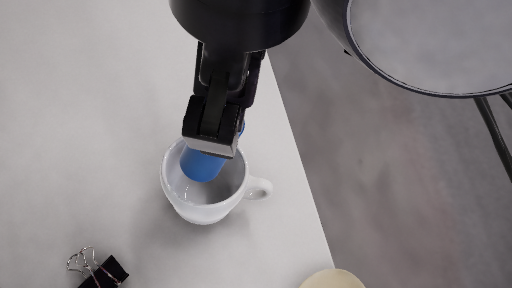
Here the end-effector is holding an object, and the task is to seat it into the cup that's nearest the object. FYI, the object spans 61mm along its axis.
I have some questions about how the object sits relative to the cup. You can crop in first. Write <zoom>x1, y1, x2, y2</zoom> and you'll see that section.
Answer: <zoom>130, 90, 290, 250</zoom>
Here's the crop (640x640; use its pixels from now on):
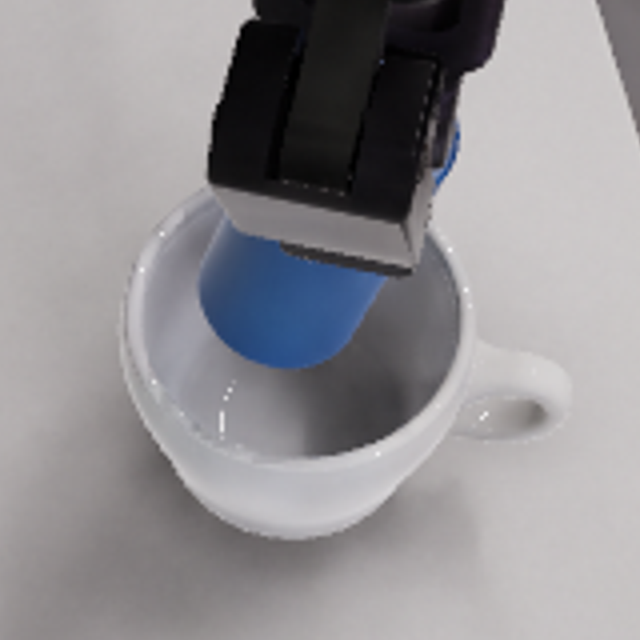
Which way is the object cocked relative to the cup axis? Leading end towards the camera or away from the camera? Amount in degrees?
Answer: 1° away
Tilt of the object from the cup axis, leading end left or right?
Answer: Left
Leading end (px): x=278, y=294
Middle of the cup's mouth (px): x=299, y=313
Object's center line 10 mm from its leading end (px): x=293, y=268
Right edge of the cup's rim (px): x=460, y=324
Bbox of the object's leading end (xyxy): [196, 220, 359, 370]
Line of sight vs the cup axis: 29°
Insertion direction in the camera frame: [-0.09, 0.51, 0.86]
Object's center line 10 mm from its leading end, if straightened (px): x=280, y=265
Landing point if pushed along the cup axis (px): x=277, y=311
